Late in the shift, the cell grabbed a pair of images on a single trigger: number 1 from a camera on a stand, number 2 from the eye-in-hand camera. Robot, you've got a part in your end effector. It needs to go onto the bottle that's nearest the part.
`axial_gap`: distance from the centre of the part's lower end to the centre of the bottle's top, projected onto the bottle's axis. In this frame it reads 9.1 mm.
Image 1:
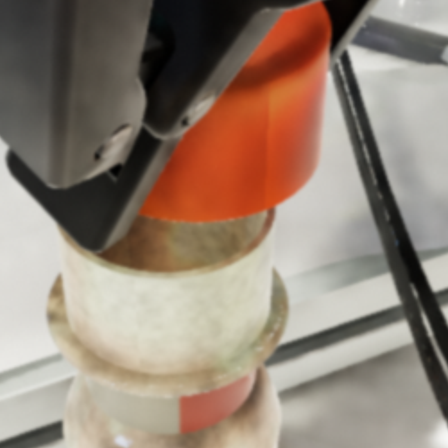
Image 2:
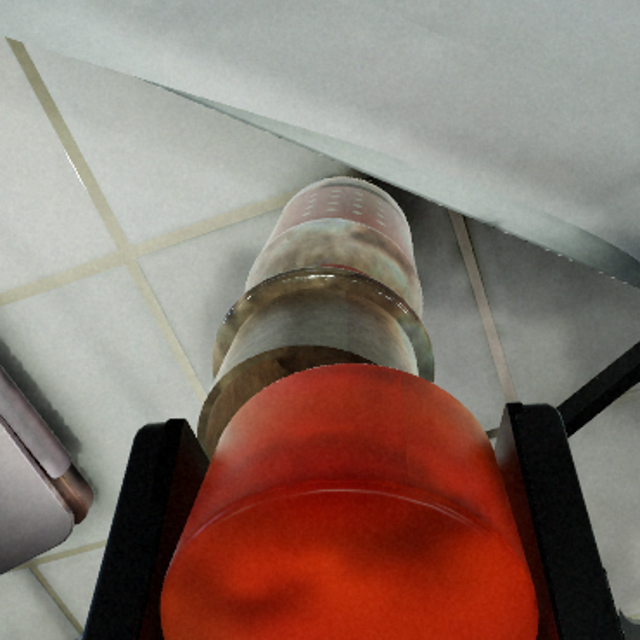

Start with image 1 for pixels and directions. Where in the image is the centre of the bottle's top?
[166, 204]

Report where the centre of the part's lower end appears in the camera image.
[196, 143]

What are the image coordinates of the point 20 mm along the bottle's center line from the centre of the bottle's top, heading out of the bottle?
[163, 107]

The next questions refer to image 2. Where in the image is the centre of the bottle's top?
[311, 446]

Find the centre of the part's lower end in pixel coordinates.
[355, 487]

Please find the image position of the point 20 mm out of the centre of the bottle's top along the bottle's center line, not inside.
[297, 540]

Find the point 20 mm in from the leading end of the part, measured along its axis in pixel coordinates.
[349, 601]

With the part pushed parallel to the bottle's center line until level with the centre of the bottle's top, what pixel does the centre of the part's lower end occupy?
[356, 449]

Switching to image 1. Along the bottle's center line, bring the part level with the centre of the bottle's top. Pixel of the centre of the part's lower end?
[197, 185]

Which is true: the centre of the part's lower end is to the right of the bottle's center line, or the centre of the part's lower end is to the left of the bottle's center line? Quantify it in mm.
right, 5.4 mm

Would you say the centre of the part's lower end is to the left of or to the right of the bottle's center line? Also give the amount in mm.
right, 5.4 mm

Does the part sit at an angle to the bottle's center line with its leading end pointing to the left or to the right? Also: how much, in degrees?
right, 0.5°

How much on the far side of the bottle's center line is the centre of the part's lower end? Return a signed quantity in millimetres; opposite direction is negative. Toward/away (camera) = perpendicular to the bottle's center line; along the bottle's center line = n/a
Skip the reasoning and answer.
+5.1

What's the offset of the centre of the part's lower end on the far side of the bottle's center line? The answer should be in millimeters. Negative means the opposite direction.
+5.1
